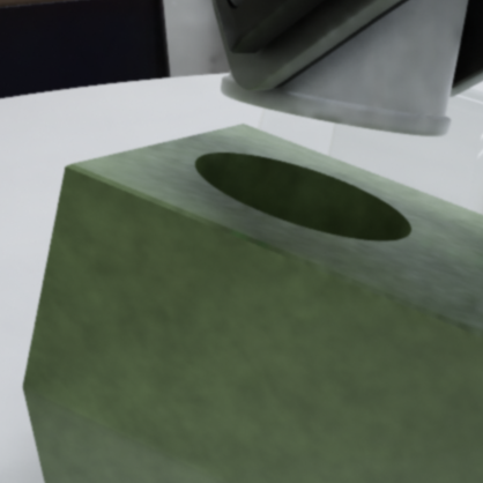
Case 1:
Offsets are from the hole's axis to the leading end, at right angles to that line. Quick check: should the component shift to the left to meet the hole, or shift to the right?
It should shift to the left.
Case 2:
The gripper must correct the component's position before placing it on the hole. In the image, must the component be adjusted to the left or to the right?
To the left
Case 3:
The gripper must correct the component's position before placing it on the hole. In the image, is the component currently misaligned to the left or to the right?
To the right
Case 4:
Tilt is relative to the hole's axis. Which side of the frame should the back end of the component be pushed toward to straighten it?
Right
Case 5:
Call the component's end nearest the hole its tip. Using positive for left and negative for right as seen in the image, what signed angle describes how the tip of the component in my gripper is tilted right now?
-6.2°
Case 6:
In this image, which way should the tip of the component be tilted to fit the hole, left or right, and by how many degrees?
Left, 6.2 degrees
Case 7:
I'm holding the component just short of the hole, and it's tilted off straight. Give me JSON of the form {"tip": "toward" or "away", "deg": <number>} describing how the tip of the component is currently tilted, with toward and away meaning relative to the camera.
{"tip": "toward", "deg": 4.8}
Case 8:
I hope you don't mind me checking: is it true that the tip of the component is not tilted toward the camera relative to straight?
No
